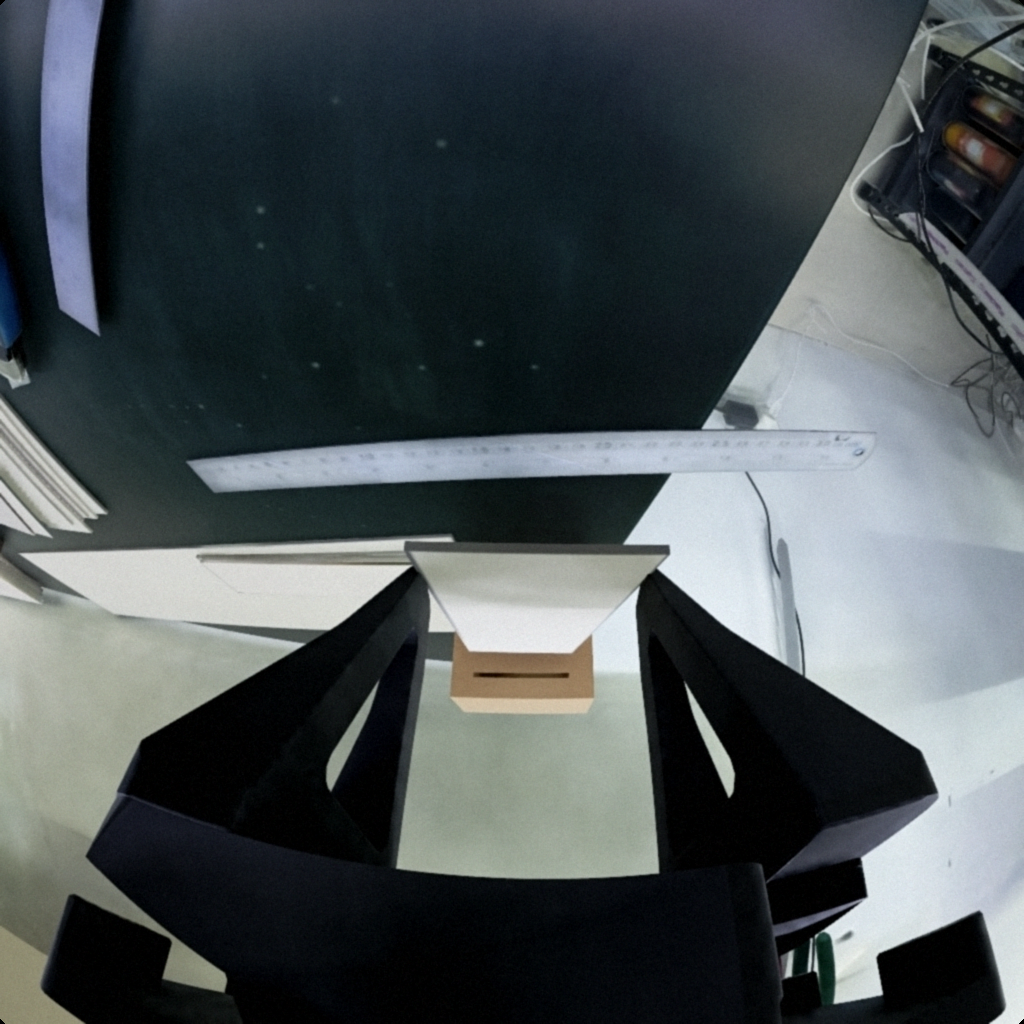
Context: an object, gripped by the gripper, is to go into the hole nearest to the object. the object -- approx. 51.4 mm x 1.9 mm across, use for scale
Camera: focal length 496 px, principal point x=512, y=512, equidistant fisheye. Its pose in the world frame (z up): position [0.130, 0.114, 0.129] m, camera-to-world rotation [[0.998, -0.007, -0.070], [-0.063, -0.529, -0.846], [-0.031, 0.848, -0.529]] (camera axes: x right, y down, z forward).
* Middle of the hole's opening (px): x=520, y=675
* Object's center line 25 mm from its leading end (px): x=521, y=644
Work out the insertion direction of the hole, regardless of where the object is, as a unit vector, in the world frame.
[0.00, -1.00, 0.00]
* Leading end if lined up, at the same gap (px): x=518, y=664
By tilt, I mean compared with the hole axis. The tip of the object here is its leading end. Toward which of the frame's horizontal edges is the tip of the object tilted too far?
Toward the top edge
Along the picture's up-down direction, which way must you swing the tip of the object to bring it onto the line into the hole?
Downward
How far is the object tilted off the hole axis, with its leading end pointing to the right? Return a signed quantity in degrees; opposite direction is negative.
-4
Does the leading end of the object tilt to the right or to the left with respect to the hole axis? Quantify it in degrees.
4° left
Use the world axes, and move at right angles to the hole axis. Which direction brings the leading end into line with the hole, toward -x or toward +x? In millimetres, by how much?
0.9 mm -x
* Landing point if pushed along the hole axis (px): x=522, y=663
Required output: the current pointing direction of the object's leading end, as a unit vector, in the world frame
[-0.07, -0.98, -0.16]
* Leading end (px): x=520, y=650
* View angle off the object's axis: 7°
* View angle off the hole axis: 13°
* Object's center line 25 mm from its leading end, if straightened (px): x=518, y=635
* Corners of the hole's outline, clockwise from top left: x=473, y=672, x=568, y=673, x=569, y=677, x=472, y=677
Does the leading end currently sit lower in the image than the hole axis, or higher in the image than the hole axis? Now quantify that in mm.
7.1 mm higher
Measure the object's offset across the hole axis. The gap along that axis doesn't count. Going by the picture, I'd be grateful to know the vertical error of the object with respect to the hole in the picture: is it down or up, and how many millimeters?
Up, 7.1 mm
